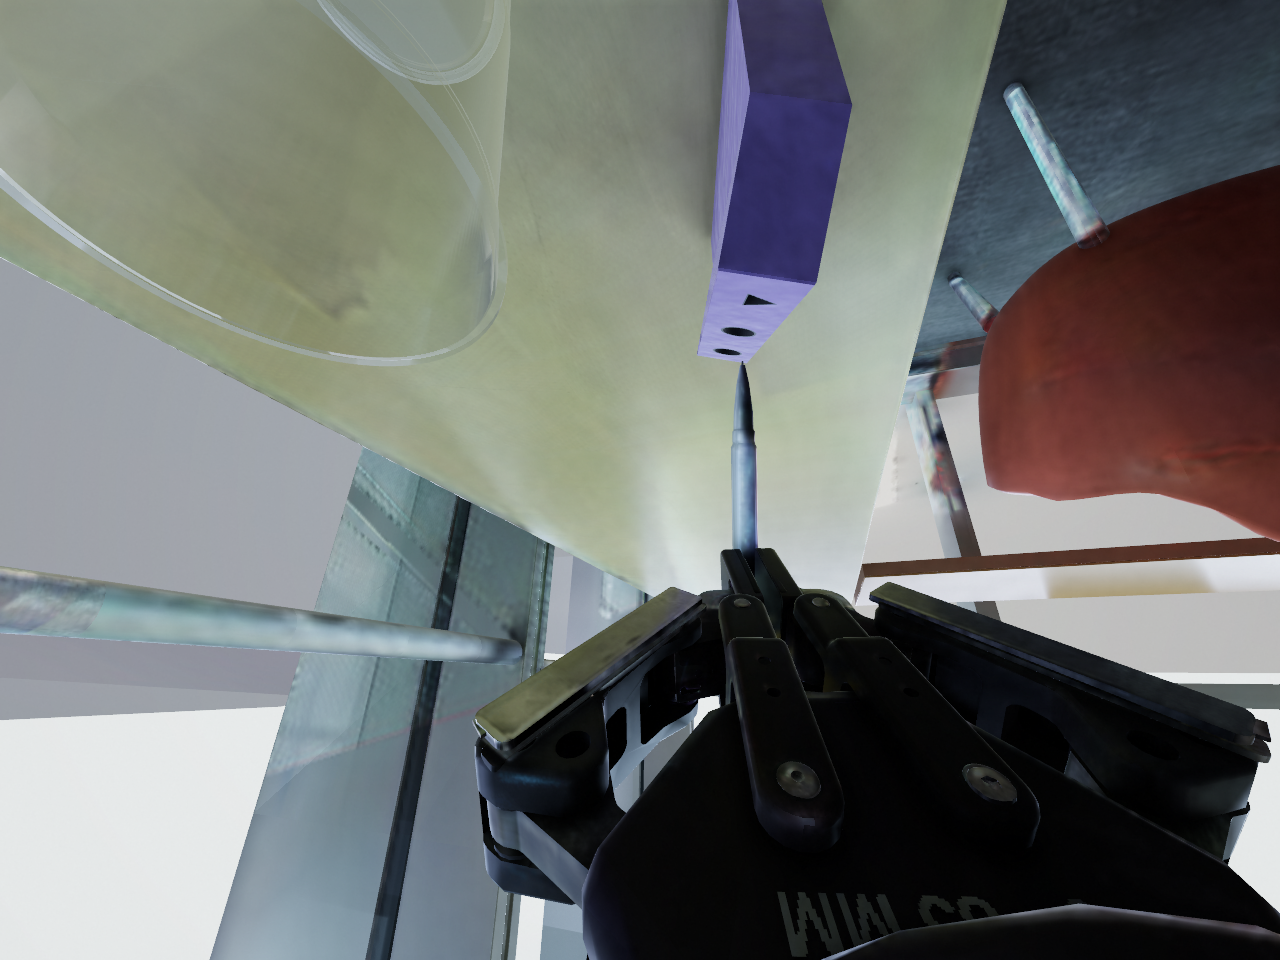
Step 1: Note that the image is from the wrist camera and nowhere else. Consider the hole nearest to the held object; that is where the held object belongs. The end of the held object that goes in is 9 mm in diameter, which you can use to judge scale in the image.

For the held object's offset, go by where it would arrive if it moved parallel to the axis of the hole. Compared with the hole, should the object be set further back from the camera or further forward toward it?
Further back
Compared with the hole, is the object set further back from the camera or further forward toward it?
Further forward
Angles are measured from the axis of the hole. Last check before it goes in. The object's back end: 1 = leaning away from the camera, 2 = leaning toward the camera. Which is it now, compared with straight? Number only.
2
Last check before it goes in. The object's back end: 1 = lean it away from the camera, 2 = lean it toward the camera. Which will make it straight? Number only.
1
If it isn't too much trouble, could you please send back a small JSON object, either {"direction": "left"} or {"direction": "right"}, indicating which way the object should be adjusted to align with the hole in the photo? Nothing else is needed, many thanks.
{"direction": "left"}
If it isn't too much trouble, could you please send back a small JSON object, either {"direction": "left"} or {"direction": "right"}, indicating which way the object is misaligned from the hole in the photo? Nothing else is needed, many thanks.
{"direction": "right"}
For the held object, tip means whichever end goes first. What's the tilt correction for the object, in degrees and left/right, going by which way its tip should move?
11° right
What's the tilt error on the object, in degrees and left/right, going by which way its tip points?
11° left
